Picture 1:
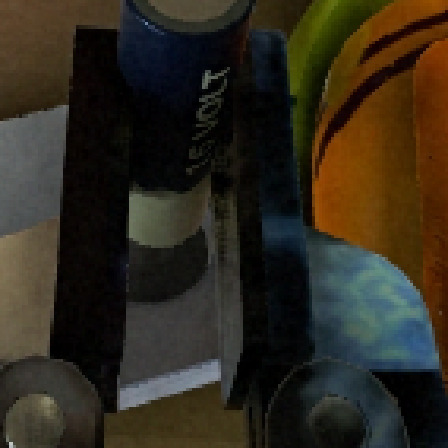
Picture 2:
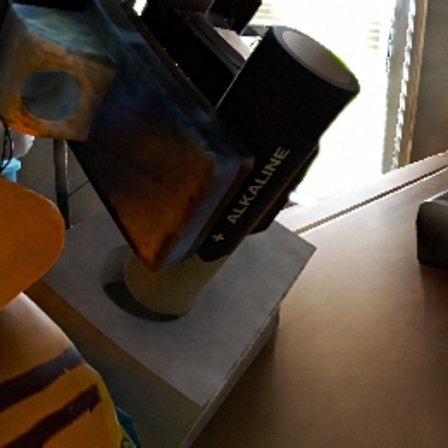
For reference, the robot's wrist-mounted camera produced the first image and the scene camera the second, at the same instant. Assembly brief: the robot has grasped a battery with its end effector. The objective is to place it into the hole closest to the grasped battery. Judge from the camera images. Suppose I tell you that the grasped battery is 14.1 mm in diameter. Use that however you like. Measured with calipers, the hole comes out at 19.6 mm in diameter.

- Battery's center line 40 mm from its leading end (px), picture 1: [181, 40]
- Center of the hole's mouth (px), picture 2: [148, 280]
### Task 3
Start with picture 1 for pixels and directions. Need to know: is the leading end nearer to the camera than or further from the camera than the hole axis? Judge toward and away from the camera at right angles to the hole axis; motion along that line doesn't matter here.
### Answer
Further
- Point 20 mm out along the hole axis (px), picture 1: [153, 188]
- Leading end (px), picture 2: [157, 284]
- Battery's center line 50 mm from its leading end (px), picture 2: [315, 58]
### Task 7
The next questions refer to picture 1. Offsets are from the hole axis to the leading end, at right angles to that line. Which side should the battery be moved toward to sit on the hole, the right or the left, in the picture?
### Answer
left
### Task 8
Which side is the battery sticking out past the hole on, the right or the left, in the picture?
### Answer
right
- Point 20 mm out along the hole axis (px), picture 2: [182, 199]
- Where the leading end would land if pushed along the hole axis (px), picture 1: [156, 210]
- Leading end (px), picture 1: [157, 204]
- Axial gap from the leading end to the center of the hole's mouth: 3 mm
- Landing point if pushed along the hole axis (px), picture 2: [153, 294]
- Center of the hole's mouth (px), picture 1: [147, 232]
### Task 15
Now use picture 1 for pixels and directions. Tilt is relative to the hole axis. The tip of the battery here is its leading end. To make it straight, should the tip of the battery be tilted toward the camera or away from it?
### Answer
The tip should be tilted 9° away from the camera.
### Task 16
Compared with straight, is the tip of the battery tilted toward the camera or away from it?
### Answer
The tip is tilted 9° toward the camera.
